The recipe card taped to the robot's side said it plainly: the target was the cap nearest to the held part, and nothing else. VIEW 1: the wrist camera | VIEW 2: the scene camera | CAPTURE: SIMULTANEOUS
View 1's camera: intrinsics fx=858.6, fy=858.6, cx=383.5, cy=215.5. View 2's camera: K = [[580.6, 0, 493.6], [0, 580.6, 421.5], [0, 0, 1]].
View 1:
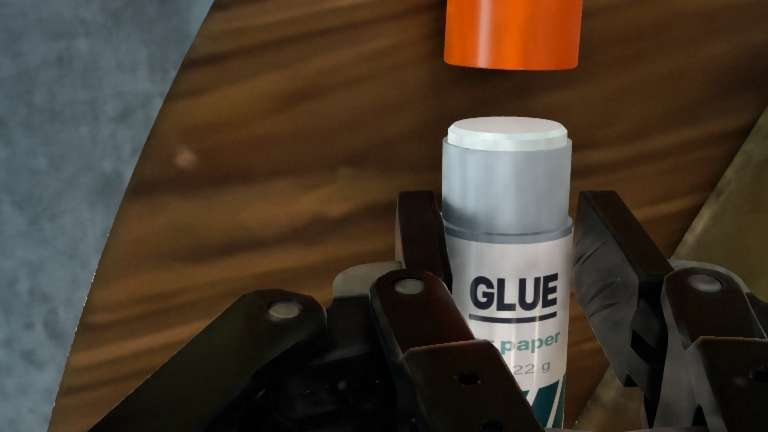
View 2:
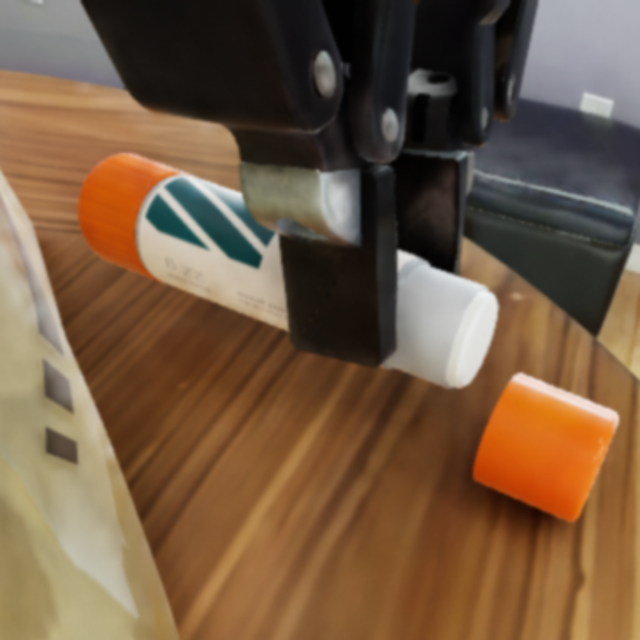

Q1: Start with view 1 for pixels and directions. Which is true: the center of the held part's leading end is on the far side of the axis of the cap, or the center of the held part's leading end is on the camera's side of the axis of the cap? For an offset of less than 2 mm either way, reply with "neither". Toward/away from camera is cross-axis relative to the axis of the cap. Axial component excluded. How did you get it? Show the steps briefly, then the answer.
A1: View 1: leading end at (507, 123), cap at (510, 63)
View 2: leading end at (481, 343), cap at (497, 427)
Let g be the gap along the axis, d the offset away from view 1's camera, and s the offset to the right in view 1
s ≈ 0.2 mm
In view 1 it looks 11.2 mm out along the axis: 1.0 g - 0.08 d = 11.2
In view 2 it looks -16.0 mm across the axis (down is positive): 0.93 d + 0.38 s = -16.0
Solving: g = 9.8 mm, d = -17.3 mm
=> Camera's side
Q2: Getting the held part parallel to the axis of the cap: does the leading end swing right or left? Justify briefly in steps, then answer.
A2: Leading end at (507, 123)
30 mm back along its center line: (503, 273)
If it were straight, that would be at (497, 273)
The difference has a component of 5.4 px right
At about 5.08 px/mm, that's 5.4 / 5.08 = 1.1 mm
Its rear end leans asin(1.1 / 30) = 2° that way, so its leading end points left
=> Right
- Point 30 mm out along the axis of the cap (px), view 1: (501, 205)
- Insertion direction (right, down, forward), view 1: [0.03, -0.97, -0.26]
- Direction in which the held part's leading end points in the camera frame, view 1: [-0.01, -0.97, -0.26]
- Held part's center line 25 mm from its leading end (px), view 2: (382, 306)
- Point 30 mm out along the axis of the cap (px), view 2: (386, 379)
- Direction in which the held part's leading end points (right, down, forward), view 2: [0.92, 0.36, -0.15]
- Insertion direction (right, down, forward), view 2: [0.91, 0.38, -0.18]
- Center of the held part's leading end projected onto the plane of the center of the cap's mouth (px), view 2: (520, 359)
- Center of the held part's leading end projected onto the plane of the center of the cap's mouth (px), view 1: (510, 71)
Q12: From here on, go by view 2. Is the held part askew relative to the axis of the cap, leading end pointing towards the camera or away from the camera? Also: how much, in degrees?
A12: 2° away
